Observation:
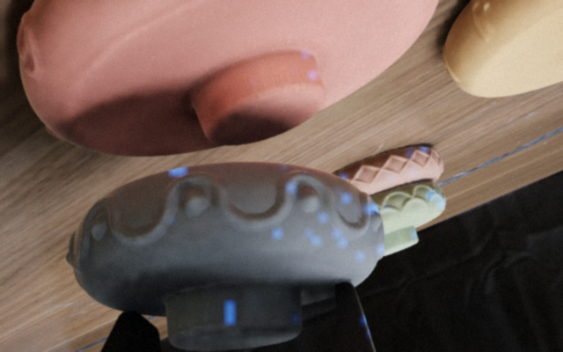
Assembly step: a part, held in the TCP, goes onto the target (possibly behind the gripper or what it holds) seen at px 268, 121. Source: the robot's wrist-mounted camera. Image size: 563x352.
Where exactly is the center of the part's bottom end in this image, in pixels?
[228, 211]

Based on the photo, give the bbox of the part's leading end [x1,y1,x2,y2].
[88, 155, 362, 250]

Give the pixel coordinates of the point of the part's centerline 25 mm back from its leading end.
[236, 334]

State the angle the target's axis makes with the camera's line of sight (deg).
71°

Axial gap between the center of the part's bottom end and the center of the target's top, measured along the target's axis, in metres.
0.0130 m

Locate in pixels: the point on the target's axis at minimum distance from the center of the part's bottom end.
[290, 180]

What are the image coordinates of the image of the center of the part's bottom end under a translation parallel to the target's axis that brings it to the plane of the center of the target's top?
[208, 155]

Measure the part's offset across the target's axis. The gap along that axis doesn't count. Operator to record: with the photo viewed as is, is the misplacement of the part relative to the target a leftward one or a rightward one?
Leftward

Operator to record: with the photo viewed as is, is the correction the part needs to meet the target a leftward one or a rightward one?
Rightward

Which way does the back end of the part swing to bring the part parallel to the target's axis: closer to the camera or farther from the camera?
Farther

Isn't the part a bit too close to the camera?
No

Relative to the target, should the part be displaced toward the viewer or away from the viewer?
Toward the viewer
